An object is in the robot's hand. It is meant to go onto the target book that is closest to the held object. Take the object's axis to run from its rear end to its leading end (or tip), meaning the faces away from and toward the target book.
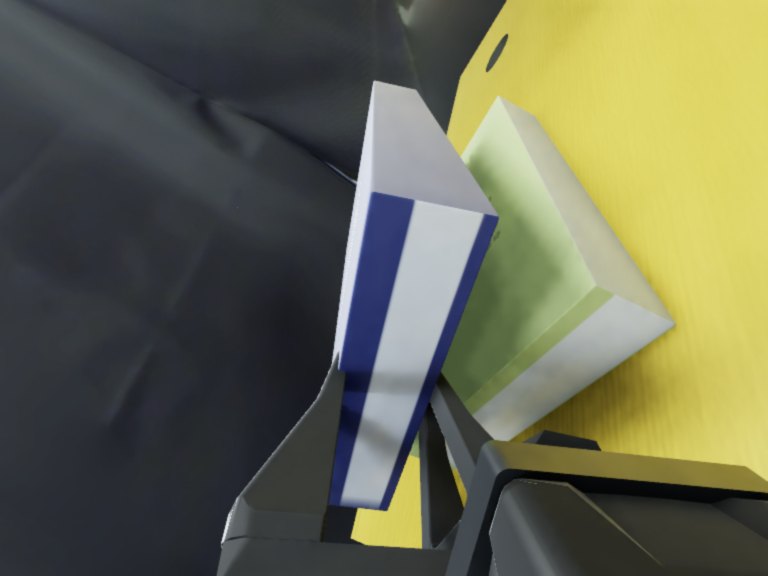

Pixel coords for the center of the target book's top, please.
(460, 241)
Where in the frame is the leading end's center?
(406, 247)
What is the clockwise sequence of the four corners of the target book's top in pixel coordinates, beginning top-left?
(498, 94), (597, 285), (405, 454), (415, 227)
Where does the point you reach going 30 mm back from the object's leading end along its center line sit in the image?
(360, 239)
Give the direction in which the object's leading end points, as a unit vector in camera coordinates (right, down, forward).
[0.98, 0.15, 0.12]
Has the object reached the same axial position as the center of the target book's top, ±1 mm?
No
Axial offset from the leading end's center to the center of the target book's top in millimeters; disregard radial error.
43.2 mm
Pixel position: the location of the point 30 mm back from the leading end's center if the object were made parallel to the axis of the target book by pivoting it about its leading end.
(364, 228)
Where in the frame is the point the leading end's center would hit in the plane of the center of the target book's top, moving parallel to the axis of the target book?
(463, 272)
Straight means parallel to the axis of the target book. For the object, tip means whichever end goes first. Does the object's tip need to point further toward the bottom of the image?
Yes
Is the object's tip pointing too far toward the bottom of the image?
No
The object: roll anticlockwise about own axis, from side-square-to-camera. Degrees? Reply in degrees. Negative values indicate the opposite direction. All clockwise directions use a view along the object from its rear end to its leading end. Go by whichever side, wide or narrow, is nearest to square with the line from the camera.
-27
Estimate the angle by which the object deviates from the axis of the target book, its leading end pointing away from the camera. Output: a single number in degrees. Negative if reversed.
-3
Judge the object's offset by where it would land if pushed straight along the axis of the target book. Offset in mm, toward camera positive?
31.6 mm
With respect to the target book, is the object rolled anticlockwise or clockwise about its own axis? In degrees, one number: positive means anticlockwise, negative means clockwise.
8
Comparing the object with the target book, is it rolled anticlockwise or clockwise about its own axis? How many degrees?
Anticlockwise, 8°
